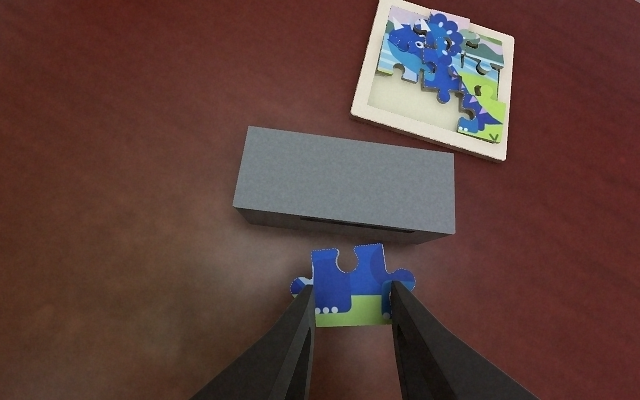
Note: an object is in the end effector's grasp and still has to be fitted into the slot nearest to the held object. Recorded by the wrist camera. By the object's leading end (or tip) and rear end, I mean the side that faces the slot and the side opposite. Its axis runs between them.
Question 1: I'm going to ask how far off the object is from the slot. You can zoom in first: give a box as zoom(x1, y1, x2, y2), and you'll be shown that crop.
zoom(240, 130, 500, 390)
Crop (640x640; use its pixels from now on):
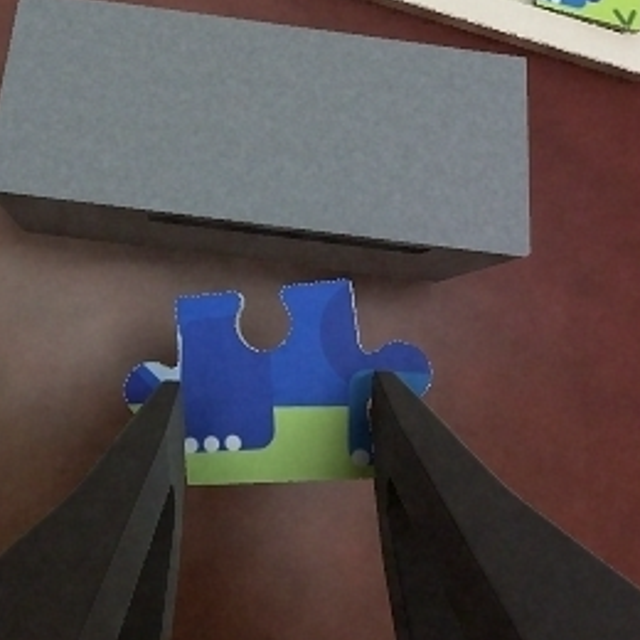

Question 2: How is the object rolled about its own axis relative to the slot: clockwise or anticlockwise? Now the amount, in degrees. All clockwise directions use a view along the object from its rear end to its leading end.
Anticlockwise, 21°

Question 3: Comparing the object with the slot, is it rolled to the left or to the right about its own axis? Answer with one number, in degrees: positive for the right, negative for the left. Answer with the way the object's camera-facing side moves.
-21

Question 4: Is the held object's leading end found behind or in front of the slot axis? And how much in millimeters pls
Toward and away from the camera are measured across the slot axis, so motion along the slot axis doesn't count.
Hard to tell from this view: probably between 19 mm in front and 9 mm in front. I'd look again from closer, or from another side.

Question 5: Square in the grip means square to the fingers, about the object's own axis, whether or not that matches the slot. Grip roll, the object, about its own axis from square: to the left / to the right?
Left

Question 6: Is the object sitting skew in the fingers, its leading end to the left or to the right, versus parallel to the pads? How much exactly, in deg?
Left, 5°

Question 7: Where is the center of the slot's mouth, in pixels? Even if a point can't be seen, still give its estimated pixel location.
(288, 234)

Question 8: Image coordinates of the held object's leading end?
(261, 289)

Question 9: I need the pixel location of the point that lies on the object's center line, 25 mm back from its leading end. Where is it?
(277, 450)

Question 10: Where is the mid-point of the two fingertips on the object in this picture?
(275, 407)

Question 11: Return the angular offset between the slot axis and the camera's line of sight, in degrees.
78°

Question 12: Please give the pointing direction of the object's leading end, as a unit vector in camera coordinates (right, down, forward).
[-0.07, -0.95, 0.29]

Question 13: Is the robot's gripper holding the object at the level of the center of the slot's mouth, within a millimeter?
No

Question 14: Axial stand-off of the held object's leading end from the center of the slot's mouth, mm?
12 mm

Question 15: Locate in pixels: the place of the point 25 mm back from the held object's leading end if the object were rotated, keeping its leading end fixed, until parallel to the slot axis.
(247, 450)

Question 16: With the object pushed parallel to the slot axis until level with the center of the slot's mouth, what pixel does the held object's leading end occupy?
(267, 217)

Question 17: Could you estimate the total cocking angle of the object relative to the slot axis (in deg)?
10°
